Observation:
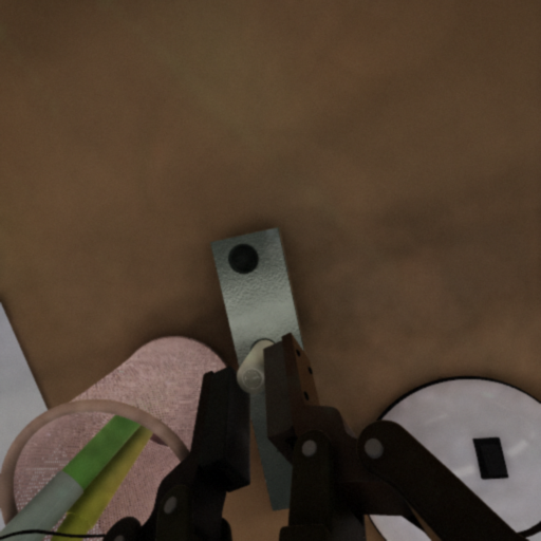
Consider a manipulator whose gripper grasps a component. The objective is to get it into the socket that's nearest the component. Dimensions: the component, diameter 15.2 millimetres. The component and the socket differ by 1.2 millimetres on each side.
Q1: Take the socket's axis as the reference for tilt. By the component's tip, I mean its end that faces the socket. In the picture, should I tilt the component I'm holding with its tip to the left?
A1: Yes

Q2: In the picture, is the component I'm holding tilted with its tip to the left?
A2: No

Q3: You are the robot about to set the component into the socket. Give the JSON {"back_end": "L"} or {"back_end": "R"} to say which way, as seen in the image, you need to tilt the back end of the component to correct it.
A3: {"back_end": "R"}

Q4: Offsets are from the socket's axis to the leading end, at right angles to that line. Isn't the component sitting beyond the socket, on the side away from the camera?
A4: No

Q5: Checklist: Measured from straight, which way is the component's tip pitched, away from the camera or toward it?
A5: The tip is pitched 2° away from the camera.

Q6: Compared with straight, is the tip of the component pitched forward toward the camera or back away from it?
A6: The tip is pitched back away from the camera.
